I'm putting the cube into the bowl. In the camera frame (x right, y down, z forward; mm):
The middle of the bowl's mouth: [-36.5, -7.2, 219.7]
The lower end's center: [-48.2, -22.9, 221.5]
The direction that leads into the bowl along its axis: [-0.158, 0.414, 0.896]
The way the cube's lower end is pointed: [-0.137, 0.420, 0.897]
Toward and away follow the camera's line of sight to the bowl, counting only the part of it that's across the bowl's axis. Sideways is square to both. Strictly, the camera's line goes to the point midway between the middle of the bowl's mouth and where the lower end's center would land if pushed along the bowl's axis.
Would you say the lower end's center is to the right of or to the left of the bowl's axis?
Left

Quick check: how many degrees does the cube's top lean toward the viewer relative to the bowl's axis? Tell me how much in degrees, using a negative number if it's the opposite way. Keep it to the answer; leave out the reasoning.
0

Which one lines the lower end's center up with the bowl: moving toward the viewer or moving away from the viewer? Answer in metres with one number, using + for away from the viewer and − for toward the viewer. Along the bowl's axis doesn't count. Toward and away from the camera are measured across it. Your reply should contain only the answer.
-0.0162

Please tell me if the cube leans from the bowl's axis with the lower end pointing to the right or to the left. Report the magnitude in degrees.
1° right
